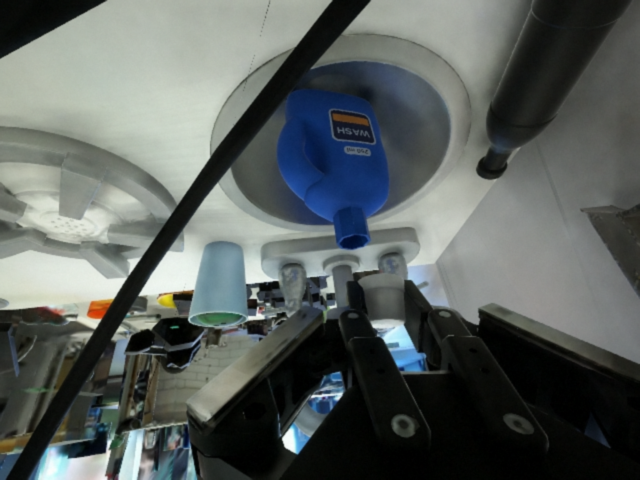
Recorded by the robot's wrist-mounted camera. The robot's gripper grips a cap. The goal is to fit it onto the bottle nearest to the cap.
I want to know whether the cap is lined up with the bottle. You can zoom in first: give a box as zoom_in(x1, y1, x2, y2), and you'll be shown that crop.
zoom_in(300, 210, 450, 360)
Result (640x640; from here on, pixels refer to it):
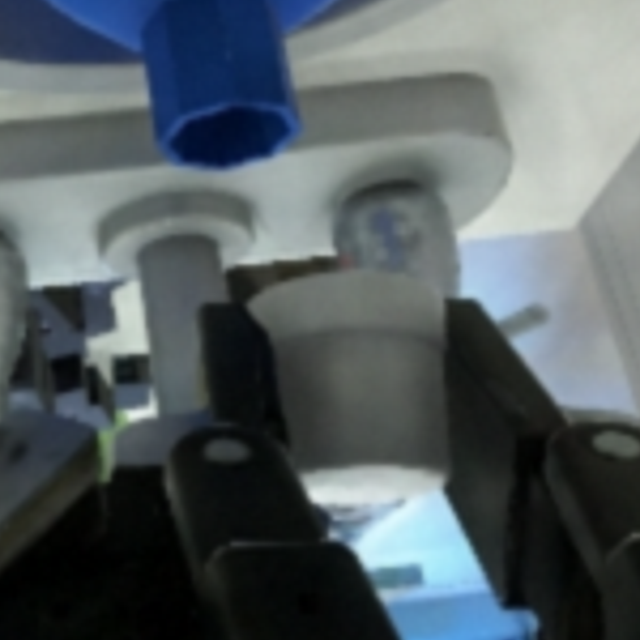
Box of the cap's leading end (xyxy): [243, 269, 443, 341]
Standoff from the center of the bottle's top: 25.8 mm

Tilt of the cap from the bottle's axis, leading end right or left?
Right
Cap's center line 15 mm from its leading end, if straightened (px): (366, 421)

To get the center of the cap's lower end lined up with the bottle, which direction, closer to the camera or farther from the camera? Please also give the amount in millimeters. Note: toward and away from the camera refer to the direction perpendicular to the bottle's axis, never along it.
3.2 mm closer

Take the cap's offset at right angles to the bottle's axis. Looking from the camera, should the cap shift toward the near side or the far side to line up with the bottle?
Near side
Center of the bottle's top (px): (229, 138)
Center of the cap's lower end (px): (342, 307)
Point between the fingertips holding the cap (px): (336, 365)
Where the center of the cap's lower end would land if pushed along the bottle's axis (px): (304, 134)
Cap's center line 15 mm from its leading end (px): (353, 422)
